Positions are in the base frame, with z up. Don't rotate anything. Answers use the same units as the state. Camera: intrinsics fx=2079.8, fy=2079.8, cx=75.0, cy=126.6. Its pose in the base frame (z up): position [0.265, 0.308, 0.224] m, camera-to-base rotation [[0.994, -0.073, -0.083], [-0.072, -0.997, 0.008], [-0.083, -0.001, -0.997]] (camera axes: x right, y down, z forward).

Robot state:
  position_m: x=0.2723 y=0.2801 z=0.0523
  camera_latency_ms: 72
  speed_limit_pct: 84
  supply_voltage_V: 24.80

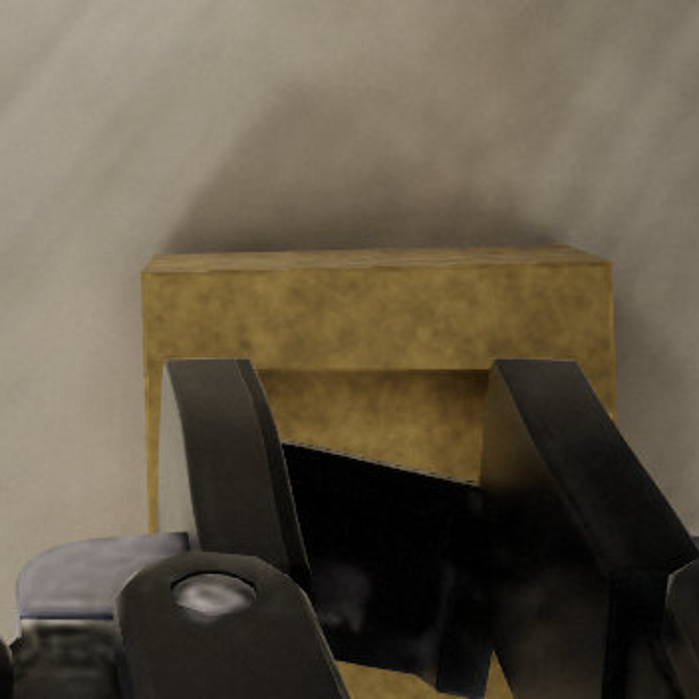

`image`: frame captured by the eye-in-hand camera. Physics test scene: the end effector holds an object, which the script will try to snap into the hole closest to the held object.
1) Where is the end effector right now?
x=0.2723 y=0.2801 z=0.0523

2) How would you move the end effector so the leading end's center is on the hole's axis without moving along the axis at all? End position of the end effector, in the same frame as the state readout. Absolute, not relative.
x=0.2754 y=0.2827 z=0.0523

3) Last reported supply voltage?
24.80 V

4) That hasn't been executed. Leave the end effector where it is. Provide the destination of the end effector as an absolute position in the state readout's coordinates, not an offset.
x=0.2723 y=0.2801 z=0.0523
